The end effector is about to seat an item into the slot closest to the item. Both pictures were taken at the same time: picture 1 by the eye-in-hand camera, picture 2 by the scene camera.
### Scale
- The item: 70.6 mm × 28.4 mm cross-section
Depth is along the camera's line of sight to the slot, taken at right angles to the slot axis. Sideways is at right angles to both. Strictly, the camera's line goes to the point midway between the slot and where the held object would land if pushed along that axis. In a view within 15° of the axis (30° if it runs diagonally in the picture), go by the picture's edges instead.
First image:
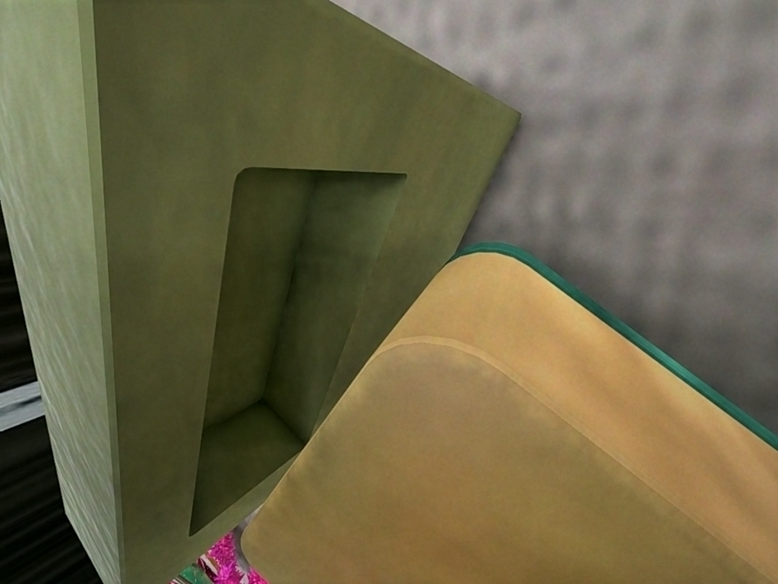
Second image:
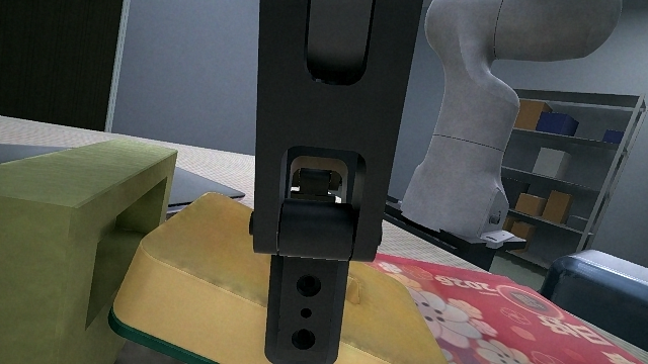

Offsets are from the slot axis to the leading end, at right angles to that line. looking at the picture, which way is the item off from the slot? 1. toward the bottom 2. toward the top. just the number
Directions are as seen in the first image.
2
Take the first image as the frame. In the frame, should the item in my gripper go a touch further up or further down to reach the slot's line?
down
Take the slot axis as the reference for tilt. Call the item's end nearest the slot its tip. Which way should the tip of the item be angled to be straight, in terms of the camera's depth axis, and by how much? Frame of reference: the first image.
Away from the camera, 16°
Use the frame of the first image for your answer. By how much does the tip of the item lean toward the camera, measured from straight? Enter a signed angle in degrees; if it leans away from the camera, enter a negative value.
16°
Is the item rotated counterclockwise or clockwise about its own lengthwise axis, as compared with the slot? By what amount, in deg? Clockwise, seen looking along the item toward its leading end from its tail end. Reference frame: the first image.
Counterclockwise, 3 degrees
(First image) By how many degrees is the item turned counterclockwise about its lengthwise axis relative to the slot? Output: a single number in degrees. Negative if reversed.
3
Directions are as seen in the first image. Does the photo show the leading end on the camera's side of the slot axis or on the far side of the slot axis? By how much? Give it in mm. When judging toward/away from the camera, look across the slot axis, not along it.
0 mm
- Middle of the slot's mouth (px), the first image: (288, 372)
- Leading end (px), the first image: (336, 407)
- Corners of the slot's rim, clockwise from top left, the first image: (236, 166), (408, 173), (307, 445), (188, 539)
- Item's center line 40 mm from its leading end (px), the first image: (535, 570)
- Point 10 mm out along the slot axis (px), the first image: (328, 410)
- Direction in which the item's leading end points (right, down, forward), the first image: [-0.79, -0.60, 0.09]
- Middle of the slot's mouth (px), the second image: (137, 232)
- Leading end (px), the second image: (167, 239)
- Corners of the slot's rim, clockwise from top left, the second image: (99, 229), (167, 175), (157, 234), (84, 332)
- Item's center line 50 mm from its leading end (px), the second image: (282, 291)
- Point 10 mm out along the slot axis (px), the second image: (165, 237)
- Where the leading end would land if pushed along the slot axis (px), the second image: (137, 234)
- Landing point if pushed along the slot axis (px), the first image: (293, 368)
